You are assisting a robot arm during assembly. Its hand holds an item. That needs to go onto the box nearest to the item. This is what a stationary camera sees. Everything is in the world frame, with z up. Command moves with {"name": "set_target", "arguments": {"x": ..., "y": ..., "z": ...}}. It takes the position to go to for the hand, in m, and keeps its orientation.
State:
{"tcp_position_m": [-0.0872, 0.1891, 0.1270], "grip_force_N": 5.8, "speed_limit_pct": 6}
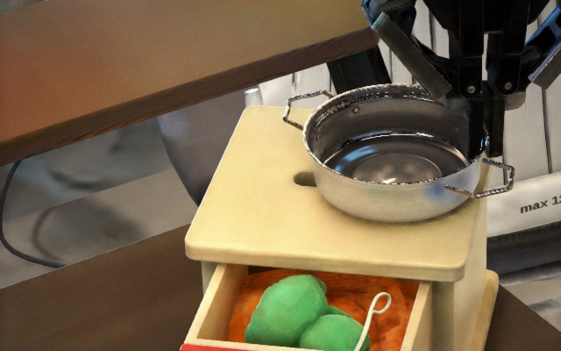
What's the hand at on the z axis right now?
0.1270
